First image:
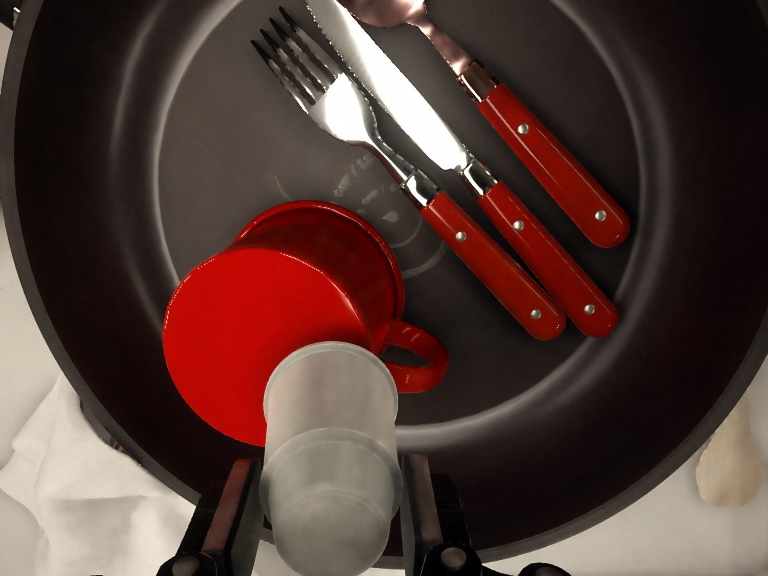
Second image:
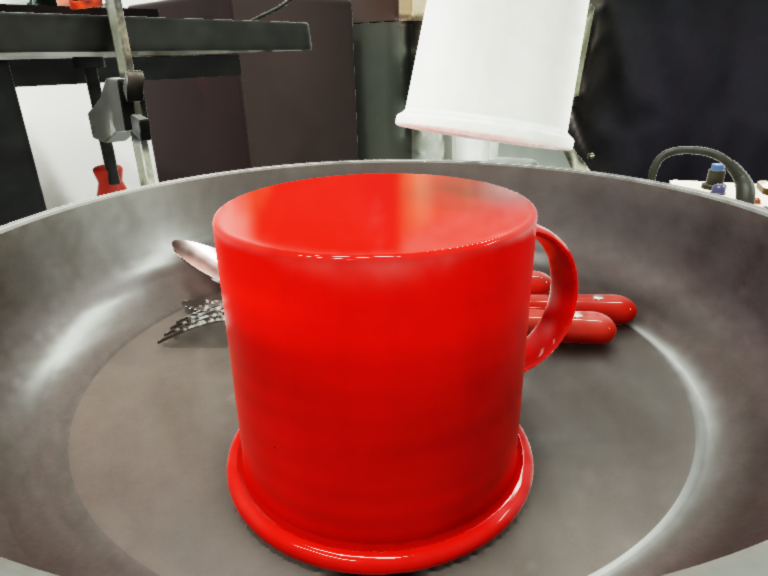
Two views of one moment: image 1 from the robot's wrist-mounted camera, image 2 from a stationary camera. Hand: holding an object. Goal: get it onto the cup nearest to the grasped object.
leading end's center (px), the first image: (331, 402)
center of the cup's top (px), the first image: (264, 353)
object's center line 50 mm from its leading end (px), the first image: (331, 489)
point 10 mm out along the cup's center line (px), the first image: (255, 364)
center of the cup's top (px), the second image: (375, 203)
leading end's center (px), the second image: (481, 137)
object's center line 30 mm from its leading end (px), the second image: (504, 15)
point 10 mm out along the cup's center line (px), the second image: (374, 164)
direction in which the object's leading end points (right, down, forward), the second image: [-0.14, 0.96, 0.25]
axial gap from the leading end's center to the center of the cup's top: 14 mm
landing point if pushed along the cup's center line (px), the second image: (479, 191)
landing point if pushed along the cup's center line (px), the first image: (339, 384)
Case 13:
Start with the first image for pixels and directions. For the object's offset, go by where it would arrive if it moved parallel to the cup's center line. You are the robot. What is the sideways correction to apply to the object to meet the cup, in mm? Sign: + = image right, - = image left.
-28 mm
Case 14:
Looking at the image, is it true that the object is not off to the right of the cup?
No
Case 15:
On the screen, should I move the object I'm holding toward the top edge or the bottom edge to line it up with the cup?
top
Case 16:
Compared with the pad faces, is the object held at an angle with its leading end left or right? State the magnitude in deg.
left, 3°
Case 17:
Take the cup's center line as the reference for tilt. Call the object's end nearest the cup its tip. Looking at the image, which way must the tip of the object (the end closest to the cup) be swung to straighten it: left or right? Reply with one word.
right
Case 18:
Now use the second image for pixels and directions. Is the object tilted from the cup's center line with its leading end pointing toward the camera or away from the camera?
toward
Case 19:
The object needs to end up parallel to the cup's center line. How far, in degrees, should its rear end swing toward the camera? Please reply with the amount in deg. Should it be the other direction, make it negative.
9
